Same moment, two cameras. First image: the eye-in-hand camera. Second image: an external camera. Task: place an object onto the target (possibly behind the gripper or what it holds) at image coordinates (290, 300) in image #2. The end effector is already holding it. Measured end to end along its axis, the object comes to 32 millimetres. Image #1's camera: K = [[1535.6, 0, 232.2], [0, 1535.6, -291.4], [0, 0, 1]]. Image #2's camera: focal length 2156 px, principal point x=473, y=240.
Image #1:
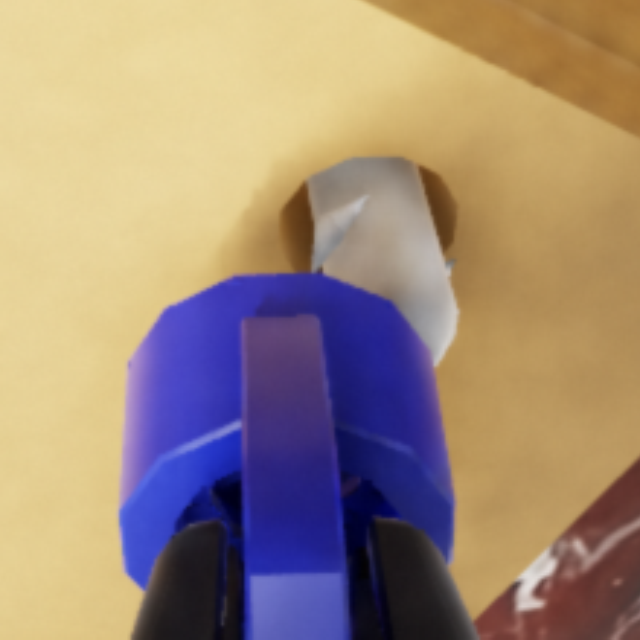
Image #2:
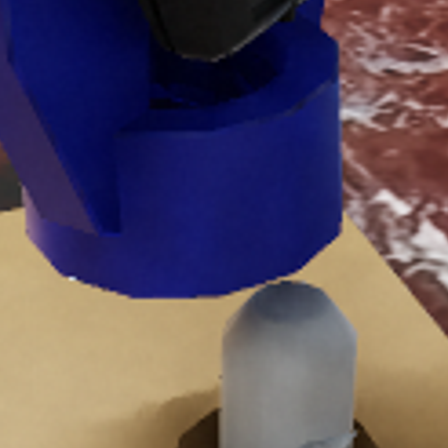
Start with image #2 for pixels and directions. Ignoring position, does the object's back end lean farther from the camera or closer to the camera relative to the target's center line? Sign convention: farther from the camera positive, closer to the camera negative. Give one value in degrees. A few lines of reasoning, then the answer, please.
If it were straight, the object would be seen about 57° from end-on
It's seen about 60° from end-on
Its back end leans 60 - 57 = 3° farther from the camera, so its leading end points closer to the camera
Answer: 3
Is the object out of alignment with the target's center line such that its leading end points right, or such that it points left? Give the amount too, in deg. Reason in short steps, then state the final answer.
Leading end at x=188, y=220
10 mm back along its center line: x=179, y=89
If it were straight, that would be at x=188, y=93
The difference has a component of 8.8 px left
At about 15.31 px/mm, that's 8.8 / 15.31 = 0.6 mm
Its back end leans asin(0.6 / 10) = 3° that way, so its leading end points right
Answer: 3° right
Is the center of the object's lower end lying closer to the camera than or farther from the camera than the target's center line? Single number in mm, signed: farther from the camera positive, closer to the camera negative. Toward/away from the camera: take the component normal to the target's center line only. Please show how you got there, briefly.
Image #2: leading end at x=188, y=220, target at x=290, y=300
Image #1: leading end at x=280, y=380, target at x=404, y=359
Let g be the gap along the axis, d the offset away from image #2's camera, and s the offset to the right in image #2
s ≈ -6.9 mm
In image #2 it looks 5.3 mm out along the axis: 0.82 g + 0.58 d + 0.02 s = 5.3
In image #1 it looks -0.4 mm out along the axis: 0.76 g - 0.6 d - 0.25 s = -0.4
Solving: g = 2.2 mm, d = 6.3 mm
Answer: 6.3
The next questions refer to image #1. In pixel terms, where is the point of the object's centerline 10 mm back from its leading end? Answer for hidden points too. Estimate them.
x=286, y=508
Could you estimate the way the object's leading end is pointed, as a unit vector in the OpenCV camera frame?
[-0.01, -0.43, 0.90]
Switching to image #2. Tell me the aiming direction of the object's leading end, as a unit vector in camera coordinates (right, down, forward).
[-0.01, 0.86, 0.52]
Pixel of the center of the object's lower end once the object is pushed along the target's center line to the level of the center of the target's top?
x=188, y=246
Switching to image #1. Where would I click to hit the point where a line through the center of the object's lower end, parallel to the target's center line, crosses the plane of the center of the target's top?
x=276, y=355
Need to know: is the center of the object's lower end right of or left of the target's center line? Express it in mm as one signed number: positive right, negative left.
-9.0
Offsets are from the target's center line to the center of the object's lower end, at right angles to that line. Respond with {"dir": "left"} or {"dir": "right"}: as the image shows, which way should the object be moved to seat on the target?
{"dir": "right"}
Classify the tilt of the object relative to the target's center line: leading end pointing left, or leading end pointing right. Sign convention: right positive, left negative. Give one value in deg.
4
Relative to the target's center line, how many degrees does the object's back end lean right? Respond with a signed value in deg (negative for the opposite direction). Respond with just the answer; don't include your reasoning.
-4
